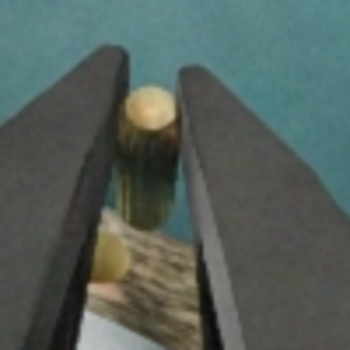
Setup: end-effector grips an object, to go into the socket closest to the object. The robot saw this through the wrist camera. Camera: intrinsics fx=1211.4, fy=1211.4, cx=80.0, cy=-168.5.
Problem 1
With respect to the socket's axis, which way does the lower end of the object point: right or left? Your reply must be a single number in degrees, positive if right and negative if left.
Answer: 1

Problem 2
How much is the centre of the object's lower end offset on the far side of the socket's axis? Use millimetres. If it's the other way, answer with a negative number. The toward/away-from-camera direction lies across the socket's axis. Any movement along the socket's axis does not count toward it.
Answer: 2.0

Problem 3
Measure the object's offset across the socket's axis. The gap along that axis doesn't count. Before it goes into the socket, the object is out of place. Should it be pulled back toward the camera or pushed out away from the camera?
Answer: Pulled back

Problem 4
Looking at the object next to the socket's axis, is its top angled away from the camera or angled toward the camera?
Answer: Toward

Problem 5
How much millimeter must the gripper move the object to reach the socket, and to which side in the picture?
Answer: 5.4 mm to the left

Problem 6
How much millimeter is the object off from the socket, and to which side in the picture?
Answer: 5.4 mm to the right

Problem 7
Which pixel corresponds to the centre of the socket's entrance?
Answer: (99, 258)

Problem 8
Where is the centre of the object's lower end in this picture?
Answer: (144, 211)

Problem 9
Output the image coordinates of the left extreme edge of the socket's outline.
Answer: (70, 255)

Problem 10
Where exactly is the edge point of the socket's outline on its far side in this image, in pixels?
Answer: (102, 232)

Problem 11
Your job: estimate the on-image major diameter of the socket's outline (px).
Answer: 59 px

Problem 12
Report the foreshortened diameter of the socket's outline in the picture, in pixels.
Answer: 52 px

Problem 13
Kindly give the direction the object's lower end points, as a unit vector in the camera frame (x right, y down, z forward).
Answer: [0.00, 0.73, 0.69]

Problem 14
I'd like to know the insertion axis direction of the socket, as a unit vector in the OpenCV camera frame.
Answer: [-0.03, 0.79, 0.61]

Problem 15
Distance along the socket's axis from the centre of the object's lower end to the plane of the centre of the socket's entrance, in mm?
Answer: 8.7 mm

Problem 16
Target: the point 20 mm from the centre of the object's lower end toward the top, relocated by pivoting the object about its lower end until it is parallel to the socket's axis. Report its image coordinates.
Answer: (153, 115)

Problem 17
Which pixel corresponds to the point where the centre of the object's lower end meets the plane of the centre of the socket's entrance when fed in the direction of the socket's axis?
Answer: (140, 249)
